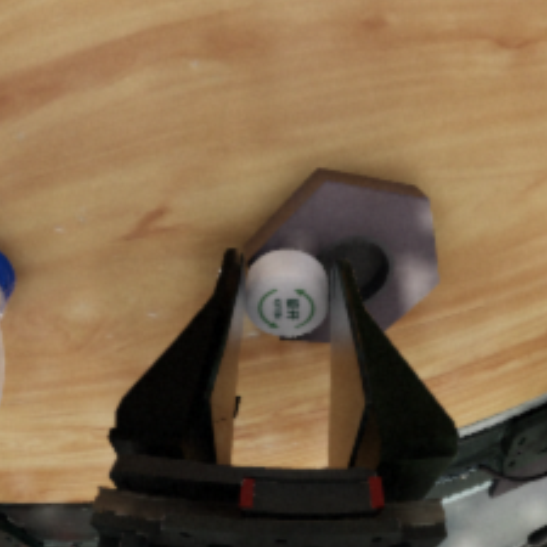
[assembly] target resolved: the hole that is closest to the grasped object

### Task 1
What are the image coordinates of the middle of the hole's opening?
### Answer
[352, 275]
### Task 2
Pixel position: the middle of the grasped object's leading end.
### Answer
[286, 282]
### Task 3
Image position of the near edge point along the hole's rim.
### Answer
[341, 244]
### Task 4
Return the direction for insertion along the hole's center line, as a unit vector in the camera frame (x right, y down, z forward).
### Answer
[-0.15, -0.49, 0.86]
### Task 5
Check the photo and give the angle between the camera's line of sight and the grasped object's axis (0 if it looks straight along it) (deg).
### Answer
38°
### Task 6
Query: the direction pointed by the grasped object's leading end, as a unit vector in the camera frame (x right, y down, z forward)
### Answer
[0.02, -0.54, 0.84]
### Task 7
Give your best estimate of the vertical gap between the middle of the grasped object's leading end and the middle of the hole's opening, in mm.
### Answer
4 mm
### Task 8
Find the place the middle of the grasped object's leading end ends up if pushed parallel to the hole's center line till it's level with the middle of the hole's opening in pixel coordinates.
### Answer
[285, 276]
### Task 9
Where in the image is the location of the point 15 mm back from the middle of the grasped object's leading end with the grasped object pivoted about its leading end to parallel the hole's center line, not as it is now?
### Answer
[293, 307]
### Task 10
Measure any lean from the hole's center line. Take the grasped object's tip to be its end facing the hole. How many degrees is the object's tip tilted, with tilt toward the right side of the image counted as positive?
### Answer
10°
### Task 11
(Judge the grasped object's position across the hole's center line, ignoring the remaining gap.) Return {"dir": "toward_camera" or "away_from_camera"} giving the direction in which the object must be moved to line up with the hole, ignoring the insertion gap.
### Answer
{"dir": "away_from_camera"}
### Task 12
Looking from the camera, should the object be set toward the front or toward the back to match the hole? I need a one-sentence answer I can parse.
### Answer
It should be set toward the back.
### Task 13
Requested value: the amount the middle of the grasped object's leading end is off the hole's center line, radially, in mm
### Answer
27 mm
